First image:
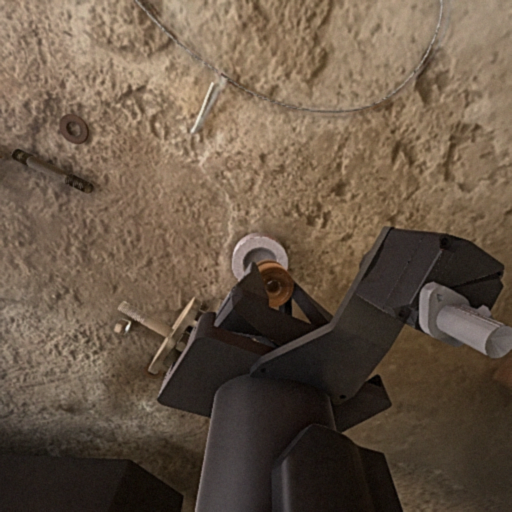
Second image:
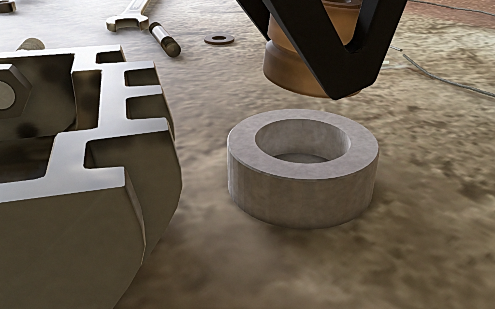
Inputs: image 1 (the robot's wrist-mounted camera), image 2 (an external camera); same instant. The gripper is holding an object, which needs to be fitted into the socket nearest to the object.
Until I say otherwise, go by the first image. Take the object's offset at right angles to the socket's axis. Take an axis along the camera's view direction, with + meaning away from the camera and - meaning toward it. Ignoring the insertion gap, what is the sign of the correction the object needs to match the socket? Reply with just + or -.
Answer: -

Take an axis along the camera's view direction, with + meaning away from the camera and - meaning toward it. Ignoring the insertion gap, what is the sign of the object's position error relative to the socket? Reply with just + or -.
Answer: +

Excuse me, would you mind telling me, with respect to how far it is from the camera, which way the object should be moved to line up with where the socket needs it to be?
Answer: Nearer the camera

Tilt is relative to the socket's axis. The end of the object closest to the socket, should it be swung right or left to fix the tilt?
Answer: It should be swung right.

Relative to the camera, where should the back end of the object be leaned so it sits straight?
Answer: Away from the camera

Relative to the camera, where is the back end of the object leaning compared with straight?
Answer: Toward the camera

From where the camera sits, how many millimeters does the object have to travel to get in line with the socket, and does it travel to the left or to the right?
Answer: 4 mm, to the left

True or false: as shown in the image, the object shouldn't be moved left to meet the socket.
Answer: False

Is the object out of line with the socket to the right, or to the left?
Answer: right
